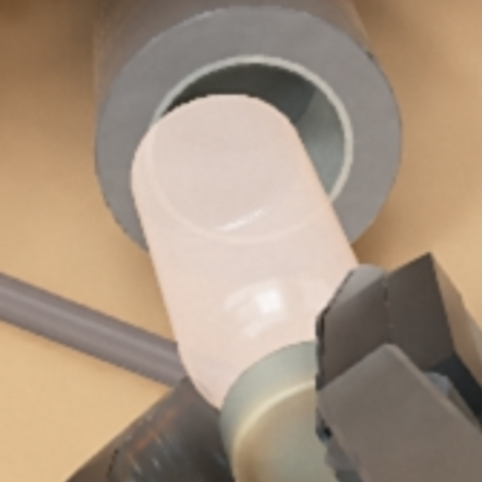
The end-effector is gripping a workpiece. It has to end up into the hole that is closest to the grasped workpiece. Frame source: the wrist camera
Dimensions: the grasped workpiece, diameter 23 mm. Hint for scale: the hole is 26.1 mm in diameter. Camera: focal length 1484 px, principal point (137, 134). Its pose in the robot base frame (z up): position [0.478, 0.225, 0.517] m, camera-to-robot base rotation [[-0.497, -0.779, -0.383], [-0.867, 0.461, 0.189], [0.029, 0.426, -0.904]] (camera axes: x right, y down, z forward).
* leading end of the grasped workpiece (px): (214, 161)
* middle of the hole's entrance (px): (249, 152)
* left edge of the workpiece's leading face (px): (130, 184)
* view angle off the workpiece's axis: 38.4°
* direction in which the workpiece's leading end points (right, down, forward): [-0.18, -0.57, 0.80]
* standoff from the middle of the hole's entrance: 4.0 mm
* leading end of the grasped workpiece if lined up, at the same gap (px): (252, 165)
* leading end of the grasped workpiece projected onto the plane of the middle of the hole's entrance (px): (211, 148)
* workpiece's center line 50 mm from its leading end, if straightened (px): (251, 378)
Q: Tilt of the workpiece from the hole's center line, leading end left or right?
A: left
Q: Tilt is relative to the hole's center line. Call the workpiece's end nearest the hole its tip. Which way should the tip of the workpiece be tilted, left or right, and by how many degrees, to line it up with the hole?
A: Right, 6.5 degrees
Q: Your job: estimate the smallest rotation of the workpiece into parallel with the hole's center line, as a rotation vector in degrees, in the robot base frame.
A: [-3, 13, 0]
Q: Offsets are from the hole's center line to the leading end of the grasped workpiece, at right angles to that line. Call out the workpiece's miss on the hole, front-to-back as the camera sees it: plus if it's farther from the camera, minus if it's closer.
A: -1.7 mm
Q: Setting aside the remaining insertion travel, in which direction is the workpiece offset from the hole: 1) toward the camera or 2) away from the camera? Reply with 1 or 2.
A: 1
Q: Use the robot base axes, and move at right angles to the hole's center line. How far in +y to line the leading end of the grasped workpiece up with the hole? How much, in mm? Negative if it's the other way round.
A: -4.1
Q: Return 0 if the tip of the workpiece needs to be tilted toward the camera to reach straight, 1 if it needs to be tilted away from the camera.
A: 1
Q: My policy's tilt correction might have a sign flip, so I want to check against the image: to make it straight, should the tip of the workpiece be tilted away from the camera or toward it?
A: The tip should be tilted away from the camera.
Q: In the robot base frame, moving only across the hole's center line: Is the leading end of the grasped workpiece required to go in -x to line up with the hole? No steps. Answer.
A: yes
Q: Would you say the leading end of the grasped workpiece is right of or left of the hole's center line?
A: left
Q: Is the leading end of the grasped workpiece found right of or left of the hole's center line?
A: left
